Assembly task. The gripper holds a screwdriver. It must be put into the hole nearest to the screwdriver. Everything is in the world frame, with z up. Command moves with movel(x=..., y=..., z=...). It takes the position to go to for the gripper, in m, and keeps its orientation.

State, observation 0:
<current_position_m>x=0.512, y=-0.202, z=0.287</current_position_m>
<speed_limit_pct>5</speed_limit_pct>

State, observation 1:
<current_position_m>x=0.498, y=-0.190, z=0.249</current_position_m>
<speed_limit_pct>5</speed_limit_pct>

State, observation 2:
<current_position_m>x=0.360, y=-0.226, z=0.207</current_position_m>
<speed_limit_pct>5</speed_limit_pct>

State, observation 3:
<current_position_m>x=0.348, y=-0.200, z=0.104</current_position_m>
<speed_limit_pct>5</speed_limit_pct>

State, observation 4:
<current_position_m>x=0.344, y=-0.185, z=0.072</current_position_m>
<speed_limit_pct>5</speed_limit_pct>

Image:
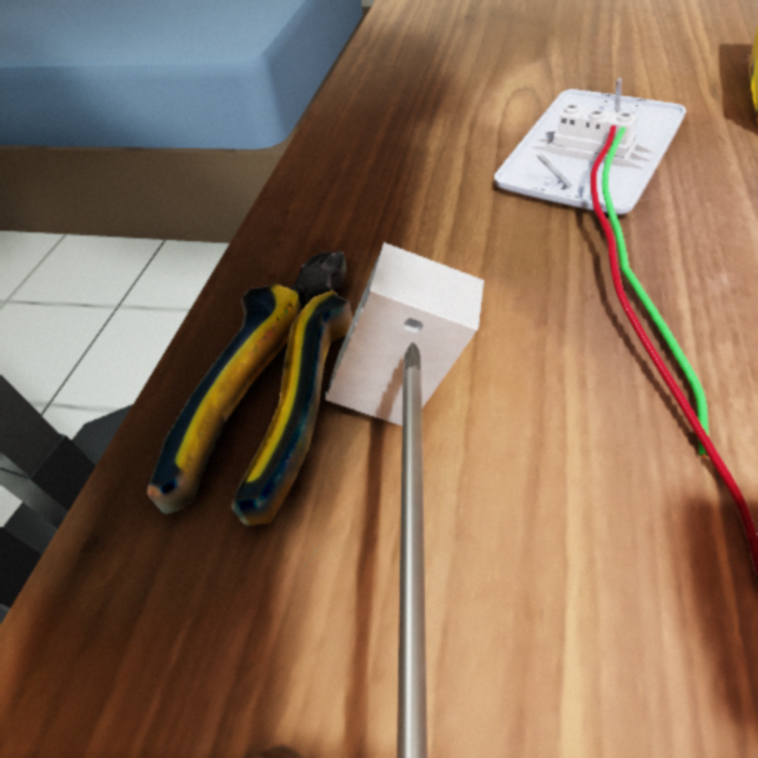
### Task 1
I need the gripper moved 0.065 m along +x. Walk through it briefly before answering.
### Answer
Now at x=0.344, y=-0.185, z=0.072
Move by x=0.065, y=0.000, z=0.000
x: 0.344 + 0.065 = 0.409
y: -0.185 + 0.000 = -0.185
z: 0.072 + 0.000 = 0.072
Answer: movel(x=0.409, y=-0.185, z=0.072)

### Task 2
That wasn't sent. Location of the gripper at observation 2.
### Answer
x=0.360, y=-0.226, z=0.207
